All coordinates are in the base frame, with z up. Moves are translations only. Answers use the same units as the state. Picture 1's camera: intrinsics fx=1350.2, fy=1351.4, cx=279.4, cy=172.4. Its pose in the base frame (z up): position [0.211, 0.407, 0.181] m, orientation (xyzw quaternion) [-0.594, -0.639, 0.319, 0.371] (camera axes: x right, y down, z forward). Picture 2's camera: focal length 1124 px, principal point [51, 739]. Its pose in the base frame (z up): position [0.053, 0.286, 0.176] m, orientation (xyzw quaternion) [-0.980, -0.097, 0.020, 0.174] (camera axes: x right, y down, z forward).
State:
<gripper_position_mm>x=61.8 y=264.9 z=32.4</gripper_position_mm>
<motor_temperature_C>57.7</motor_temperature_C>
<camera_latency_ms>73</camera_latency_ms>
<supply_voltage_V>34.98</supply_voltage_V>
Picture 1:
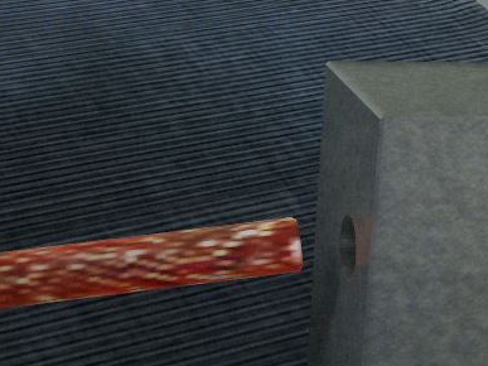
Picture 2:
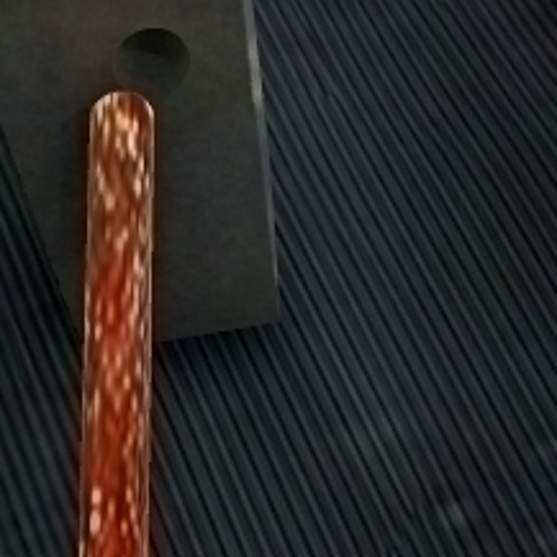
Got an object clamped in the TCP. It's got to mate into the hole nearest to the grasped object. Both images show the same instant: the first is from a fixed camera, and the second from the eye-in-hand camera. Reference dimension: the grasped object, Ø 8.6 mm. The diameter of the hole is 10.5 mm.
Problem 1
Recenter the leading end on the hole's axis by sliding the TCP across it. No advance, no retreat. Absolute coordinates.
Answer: x=65.7 y=265.6 z=34.3
